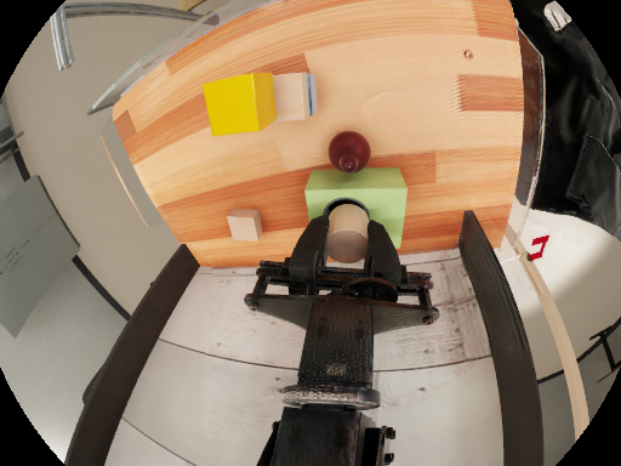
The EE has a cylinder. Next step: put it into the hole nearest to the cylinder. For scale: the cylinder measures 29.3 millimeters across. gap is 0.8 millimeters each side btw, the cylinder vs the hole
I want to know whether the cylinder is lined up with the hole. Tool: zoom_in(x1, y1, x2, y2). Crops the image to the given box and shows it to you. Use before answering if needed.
zoom_in(290, 160, 420, 290)
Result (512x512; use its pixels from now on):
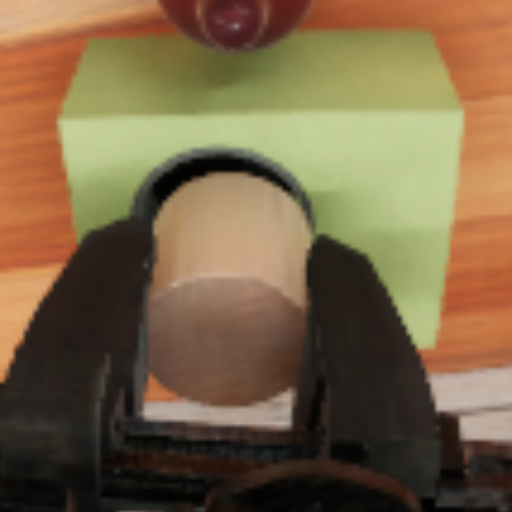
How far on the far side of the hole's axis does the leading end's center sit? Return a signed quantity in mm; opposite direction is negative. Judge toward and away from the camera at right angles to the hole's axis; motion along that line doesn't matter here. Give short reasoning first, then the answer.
Leading end at (231, 238), hole at (221, 226)
Gap along the axis ≈ 0.9 mm
Pushed straight in, it lands at (231, 235)
Its miss has a component of 8.4 px away from the camera
Scale that way ≈ 4.4 px/mm
Offset = 8.4 / 4.4 = 1.9 mm
Answer: 1.9
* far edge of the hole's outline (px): (217, 291)
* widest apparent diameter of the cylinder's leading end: 156 px
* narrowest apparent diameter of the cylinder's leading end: 128 px
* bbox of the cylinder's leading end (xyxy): [153, 171, 309, 299]
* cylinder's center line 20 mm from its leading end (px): (227, 306)
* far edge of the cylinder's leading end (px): (227, 299)
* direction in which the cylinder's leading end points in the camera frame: [0.16, -0.62, 0.77]
